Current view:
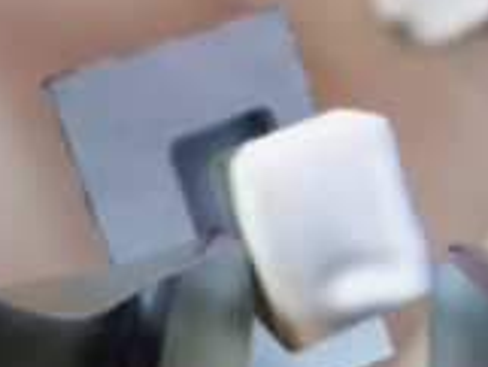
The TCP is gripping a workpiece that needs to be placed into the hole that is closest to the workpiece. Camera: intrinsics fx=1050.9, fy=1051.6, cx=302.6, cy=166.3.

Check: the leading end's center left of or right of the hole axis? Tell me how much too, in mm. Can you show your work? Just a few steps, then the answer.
Leading end at x=304, y=216, hole at x=238, y=183
Gap along the axis ≈ 58.6 mm
Pushed straight in, it lands at x=219, y=174
Its miss has a component of 18.6 px left
Scale that way ≈ 5.54 px/mm
Offset = 18.6 / 5.54 = 3.4 mm
So: left, 3.4 mm
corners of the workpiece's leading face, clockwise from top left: x=202, y=155, x=350, y=105, x=401, y=273, x=258, y=327
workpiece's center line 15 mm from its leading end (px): x=338, y=234
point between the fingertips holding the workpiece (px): x=337, y=231
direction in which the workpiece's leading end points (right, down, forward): [-0.25, -0.08, 0.97]
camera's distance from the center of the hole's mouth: 18.8 cm
